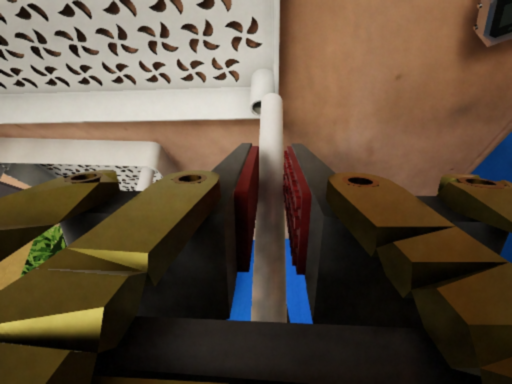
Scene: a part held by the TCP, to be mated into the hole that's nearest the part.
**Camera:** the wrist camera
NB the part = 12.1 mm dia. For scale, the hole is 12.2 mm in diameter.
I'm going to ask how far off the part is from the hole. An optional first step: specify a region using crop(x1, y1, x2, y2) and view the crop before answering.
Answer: crop(220, 60, 340, 180)
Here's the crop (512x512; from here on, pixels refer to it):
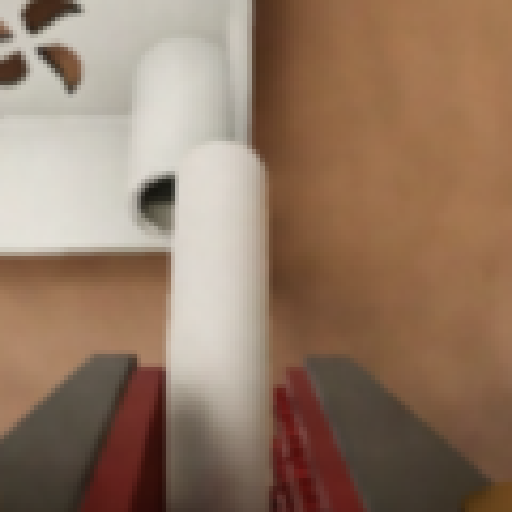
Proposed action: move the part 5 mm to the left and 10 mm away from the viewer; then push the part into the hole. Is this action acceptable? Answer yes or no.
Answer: No. Swing the part's rear end 9° away from the viewer, pivoting on its leading end. Then make that move, and guide it straight in.
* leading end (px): [221, 178]
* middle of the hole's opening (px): [182, 207]
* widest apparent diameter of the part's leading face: 91 px
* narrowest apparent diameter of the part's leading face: 75 px
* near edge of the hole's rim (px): [182, 176]
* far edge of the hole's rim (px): [182, 236]
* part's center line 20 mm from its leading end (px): [219, 284]
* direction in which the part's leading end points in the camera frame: [0.04, -0.85, 0.52]
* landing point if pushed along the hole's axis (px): [221, 157]
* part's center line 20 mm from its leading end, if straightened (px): [219, 301]
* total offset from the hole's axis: 11 mm
